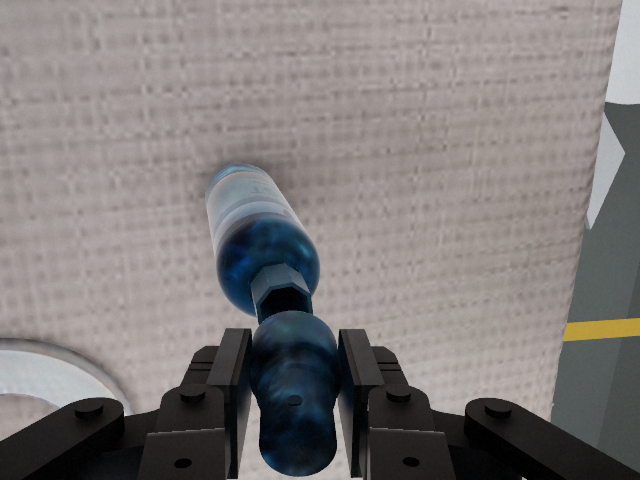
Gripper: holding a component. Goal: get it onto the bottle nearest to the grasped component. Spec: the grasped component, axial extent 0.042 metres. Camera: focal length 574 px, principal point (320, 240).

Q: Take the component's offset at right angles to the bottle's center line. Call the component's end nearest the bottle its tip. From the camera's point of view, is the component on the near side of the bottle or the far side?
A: The far side.
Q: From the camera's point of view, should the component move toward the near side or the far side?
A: Toward the near side.
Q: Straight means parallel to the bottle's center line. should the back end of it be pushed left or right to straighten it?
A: right
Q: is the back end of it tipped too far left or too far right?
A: left
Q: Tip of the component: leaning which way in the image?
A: Right
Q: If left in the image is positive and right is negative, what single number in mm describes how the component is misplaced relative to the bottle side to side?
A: +1.1 mm
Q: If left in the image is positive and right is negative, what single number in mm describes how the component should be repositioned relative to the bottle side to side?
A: -1.1 mm
